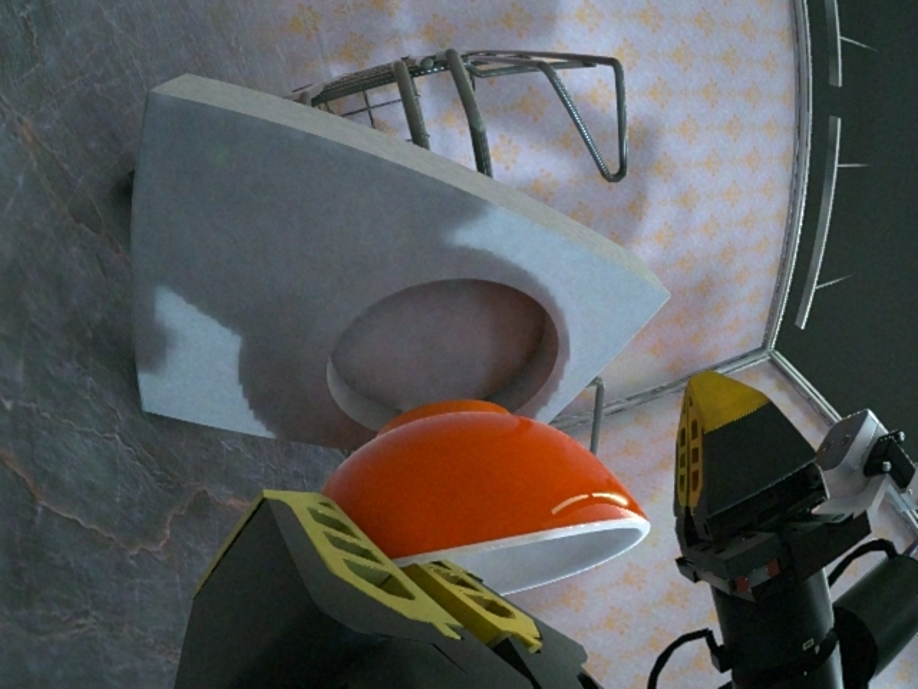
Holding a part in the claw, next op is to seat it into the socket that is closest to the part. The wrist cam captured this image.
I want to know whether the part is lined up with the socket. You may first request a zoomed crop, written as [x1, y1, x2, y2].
[270, 190, 750, 670]
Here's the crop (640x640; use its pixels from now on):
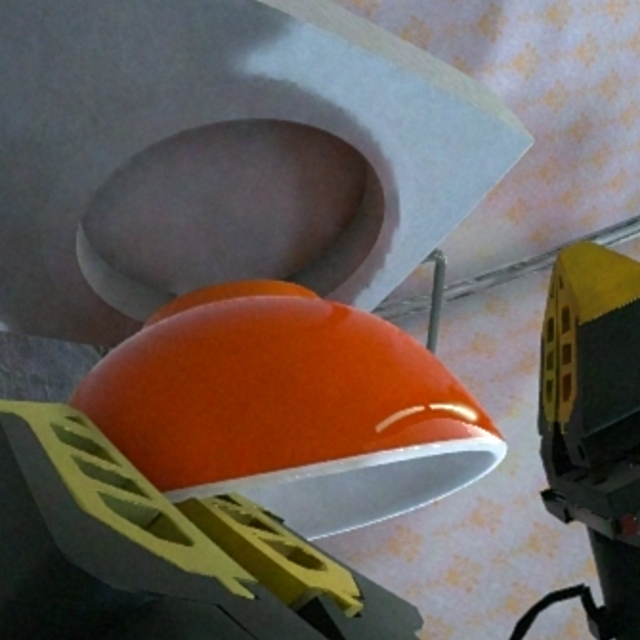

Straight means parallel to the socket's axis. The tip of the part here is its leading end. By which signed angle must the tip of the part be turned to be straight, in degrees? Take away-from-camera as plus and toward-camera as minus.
+3°

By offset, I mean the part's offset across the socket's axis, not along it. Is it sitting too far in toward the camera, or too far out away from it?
Too far out away from it

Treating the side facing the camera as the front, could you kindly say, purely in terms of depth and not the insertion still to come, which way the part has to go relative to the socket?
Toward the front

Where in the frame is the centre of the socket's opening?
[235, 247]

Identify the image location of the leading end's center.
[234, 330]

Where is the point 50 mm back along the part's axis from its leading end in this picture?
[266, 501]

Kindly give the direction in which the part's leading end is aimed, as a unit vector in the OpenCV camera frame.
[-0.17, -0.74, 0.65]

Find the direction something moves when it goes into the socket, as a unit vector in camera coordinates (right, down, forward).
[-0.19, -0.70, 0.69]

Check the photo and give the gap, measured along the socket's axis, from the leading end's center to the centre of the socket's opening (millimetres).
12.9 mm

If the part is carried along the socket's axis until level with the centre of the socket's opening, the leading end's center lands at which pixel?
[226, 294]
